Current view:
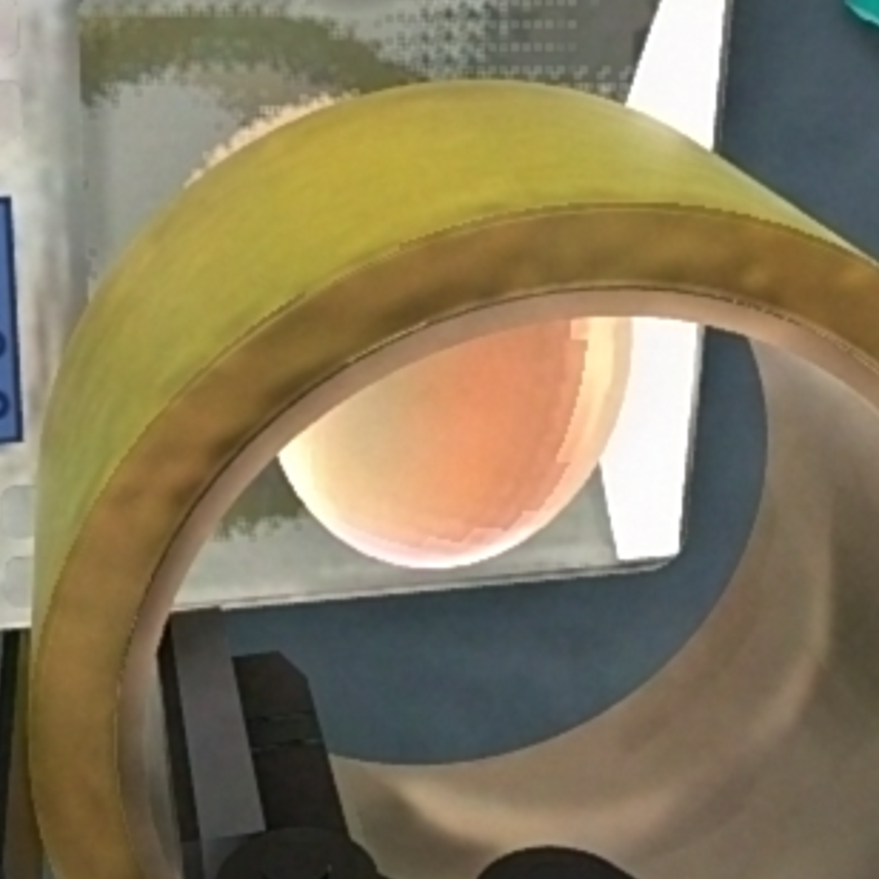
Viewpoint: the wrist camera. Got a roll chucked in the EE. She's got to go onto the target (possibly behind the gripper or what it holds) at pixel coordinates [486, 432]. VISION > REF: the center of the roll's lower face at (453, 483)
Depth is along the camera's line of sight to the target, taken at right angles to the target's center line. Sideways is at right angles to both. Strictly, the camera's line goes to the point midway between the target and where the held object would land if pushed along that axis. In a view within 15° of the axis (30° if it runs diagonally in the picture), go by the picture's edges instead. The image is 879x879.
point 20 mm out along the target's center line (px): (529, 502)
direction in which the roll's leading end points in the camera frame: [-0.14, -0.31, 0.94]
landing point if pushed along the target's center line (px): (447, 471)
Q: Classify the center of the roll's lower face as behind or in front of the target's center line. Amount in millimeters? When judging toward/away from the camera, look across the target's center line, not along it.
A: behind, 2.0 mm
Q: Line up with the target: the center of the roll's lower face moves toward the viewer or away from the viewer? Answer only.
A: toward
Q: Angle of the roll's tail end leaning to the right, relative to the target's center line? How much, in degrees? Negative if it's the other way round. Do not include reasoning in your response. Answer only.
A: 0
